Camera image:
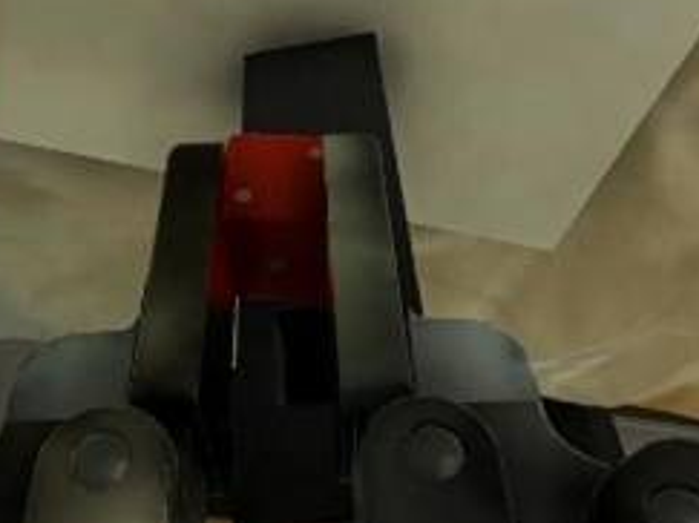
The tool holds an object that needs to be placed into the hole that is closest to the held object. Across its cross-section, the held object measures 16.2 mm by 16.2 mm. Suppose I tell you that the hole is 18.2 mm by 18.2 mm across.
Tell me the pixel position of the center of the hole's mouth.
[329, 350]
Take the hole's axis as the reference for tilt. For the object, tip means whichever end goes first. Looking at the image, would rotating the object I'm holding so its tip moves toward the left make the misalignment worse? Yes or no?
Yes
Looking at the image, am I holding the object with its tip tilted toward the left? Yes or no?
Yes
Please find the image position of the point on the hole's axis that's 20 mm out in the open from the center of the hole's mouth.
[308, 272]
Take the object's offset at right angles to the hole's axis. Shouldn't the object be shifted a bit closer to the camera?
Yes
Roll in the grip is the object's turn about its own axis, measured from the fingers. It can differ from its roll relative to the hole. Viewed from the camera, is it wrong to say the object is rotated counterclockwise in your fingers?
Yes
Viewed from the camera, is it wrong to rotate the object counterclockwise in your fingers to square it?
No
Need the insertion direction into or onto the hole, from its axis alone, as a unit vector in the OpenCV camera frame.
[0.19, 0.65, 0.74]
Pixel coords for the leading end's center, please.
[286, 257]
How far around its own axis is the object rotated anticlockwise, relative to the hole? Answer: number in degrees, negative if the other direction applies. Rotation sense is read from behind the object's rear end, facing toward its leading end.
-7.9
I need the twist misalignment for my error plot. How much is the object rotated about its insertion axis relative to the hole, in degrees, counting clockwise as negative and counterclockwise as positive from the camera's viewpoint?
-7.9°
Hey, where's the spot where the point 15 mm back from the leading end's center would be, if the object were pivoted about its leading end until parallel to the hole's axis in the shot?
[263, 182]
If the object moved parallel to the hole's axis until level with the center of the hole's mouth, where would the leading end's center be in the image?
[313, 345]
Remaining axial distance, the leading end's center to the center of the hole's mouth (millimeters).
22.1 mm
